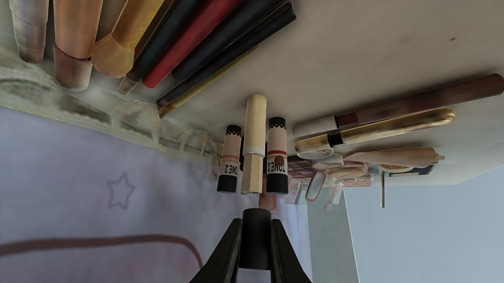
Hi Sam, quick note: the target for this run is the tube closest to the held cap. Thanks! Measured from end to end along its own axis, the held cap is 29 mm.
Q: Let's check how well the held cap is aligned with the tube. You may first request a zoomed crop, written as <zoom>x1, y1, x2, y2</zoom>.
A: <zoom>210, 143, 350, 283</zoom>
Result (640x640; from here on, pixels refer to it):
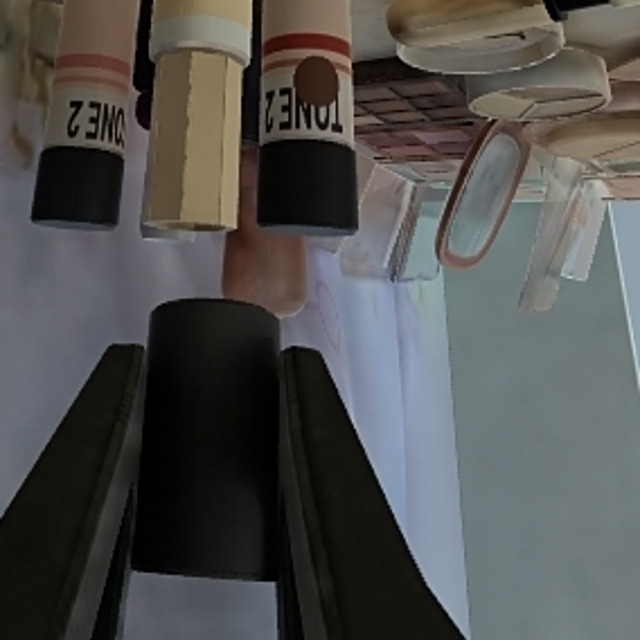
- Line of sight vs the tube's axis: 84°

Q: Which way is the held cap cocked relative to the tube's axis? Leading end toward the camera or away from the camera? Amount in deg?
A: Away, 14°

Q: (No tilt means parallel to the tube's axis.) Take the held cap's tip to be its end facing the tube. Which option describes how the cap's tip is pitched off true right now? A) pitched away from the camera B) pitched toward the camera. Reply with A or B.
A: A
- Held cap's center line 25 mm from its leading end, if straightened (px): (205, 527)
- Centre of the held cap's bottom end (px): (214, 315)
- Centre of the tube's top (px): (189, 226)

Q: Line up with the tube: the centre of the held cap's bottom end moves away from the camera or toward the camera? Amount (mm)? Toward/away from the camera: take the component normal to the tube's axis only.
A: Hard to tell from this view: somewhere between 7.0 mm toward and 6.0 mm away. I'd look again from closer, or from another side.
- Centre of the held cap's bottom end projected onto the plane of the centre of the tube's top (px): (218, 228)
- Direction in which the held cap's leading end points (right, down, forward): [0.06, -0.78, 0.62]
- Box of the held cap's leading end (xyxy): [150, 296, 280, 331]
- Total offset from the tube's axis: 4.4 mm
